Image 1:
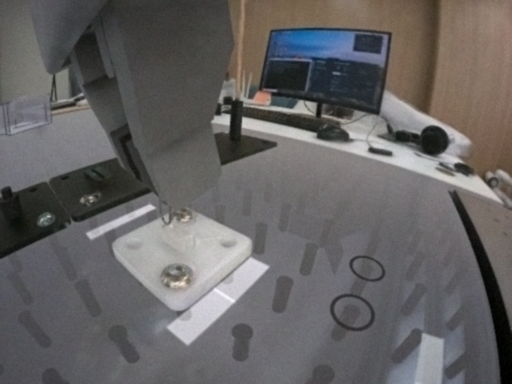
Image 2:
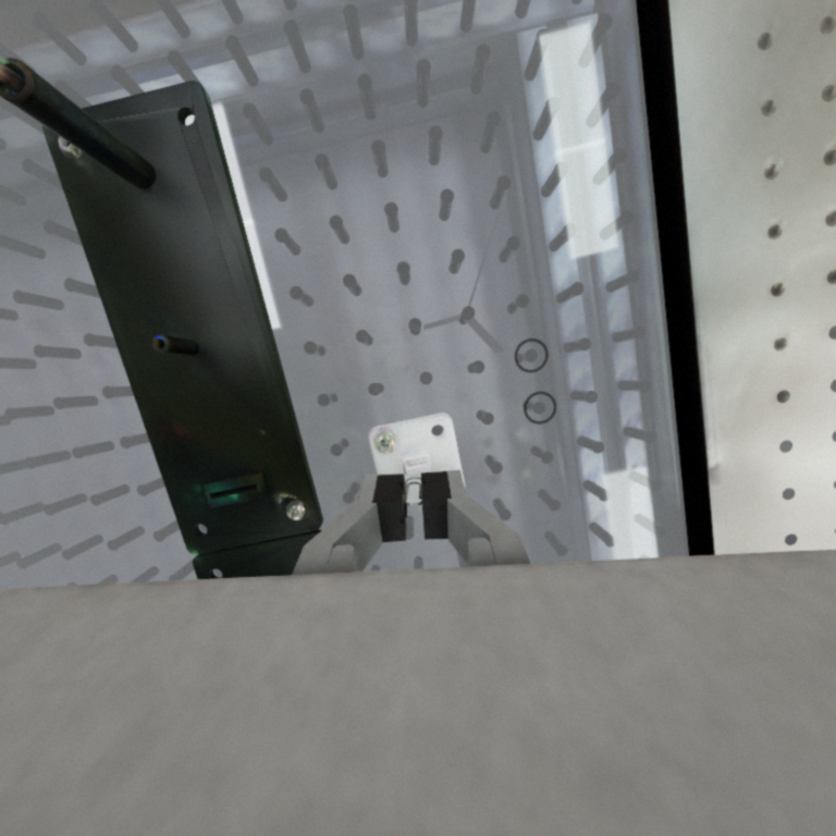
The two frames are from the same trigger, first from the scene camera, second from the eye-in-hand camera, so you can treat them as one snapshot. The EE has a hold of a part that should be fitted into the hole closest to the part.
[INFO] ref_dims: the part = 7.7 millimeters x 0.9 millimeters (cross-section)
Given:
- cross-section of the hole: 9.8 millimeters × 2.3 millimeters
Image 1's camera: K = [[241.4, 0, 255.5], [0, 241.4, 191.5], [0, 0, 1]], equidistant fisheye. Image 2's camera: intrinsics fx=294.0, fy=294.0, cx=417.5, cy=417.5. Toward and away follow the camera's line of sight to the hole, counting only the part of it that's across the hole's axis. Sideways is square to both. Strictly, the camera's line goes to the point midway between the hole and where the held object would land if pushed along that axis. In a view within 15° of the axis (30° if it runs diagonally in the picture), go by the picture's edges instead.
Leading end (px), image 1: (165, 224)
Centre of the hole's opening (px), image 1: (178, 228)
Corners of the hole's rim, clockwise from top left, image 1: (167, 224), (172, 222), (190, 233), (185, 235)
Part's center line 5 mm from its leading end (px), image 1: (165, 211)
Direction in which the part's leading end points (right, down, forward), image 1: [-0.14, 0.92, 0.36]
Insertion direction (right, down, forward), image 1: [-0.09, 0.90, 0.42]
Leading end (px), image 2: (415, 477)
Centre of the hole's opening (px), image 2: (416, 466)
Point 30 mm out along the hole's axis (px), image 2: (415, 491)
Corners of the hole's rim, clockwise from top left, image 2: (405, 465), (426, 461), (427, 466), (406, 470)
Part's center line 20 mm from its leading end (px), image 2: (413, 491)
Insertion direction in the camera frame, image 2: [0.01, -0.14, 0.99]
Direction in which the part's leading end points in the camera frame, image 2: [0.02, -0.06, 1.00]
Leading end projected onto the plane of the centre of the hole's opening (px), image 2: (415, 475)
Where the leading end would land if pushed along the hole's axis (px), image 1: (166, 231)
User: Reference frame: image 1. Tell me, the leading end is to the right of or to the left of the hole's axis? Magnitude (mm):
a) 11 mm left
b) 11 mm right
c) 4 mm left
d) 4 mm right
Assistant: c
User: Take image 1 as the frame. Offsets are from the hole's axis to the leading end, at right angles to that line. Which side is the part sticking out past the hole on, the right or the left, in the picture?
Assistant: left
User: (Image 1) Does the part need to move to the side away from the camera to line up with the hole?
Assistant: Yes
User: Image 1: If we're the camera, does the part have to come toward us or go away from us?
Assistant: away from us
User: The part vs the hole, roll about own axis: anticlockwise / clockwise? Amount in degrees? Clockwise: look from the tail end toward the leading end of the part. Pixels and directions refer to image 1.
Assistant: 9° clockwise
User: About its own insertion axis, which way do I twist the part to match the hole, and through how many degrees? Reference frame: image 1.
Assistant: Counterclockwise, through 9 degrees.
